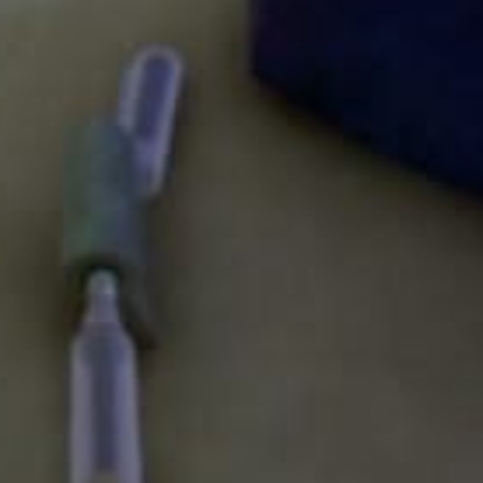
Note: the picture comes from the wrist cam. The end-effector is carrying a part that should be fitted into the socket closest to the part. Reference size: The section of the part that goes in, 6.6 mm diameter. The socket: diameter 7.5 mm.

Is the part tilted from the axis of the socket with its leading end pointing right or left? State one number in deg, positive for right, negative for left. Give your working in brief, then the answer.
Leading end at (101, 281)
30 mm back along its center line: (104, 412)
If it were straight, that would be at (104, 419)
The difference has a component of 0.4 px right
At about 6.28 px/mm, that's 0.4 / 6.28 = 0.1 mm
Its back end leans asin(0.1 / 30) = 0° that way
Answer: 0

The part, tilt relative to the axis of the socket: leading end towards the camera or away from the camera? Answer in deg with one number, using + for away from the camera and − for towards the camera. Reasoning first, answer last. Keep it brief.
If it were straight, the part would be seen about 47° from end-on
It's seen about 44° from end-on
Its back end leans 47 - 44 = 3° towards the camera, so its leading end points away from the camera
Answer: 3
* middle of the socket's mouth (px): (101, 279)
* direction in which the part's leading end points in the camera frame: [-0.03, -0.66, 0.75]
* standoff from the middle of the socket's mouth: 2.1 mm
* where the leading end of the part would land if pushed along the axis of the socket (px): (101, 272)
